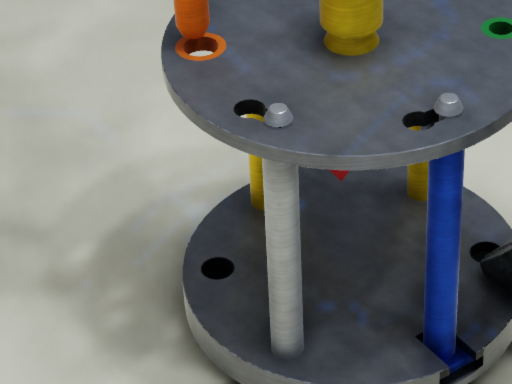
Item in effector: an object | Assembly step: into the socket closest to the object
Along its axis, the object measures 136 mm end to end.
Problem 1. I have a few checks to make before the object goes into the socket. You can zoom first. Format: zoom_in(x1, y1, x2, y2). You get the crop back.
zoom_in(150, 0, 250, 100)
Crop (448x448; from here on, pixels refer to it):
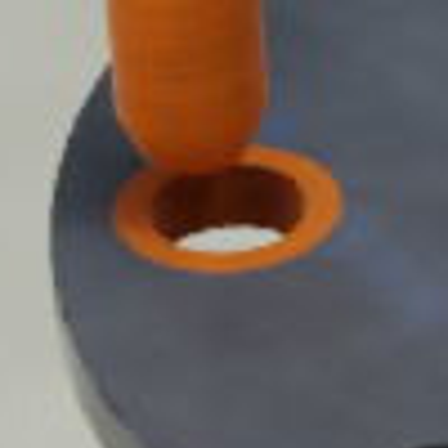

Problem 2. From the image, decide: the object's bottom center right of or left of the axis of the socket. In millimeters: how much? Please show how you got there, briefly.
Bottom at [196, 145], socket at [227, 208]
Gap along the axis ≈ 4.7 mm
Pushed straight in, it lands at [200, 196]
Its miss has a component of 26.4 px left
Scale that way ≈ 12.73 px/mm
Offset = 26.4 / 12.73 = 2.1 mm
Answer: Left, 2.1 mm

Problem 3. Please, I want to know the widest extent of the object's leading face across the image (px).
125 px

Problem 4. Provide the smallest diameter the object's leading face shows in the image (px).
68 px

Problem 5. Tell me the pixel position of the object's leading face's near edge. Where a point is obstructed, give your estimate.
[198, 179]

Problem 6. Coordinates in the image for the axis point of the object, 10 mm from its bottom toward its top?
[186, 37]

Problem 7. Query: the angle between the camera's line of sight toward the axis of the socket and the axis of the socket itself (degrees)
57 degrees

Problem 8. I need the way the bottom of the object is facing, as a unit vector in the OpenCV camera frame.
[0.05, 0.78, 0.63]
